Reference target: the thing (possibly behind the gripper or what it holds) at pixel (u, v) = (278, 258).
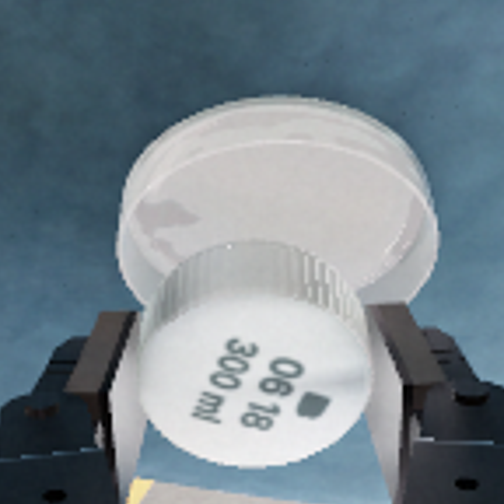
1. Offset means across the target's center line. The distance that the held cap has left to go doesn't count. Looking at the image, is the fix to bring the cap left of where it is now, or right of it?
The fix is to bring it right.

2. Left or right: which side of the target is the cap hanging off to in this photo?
left

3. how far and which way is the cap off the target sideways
5 mm left

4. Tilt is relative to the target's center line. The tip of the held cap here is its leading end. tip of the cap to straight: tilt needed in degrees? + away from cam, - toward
-17°

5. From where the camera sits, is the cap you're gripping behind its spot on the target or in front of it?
Behind

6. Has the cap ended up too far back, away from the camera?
Yes

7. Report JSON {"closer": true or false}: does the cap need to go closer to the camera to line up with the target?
{"closer": true}
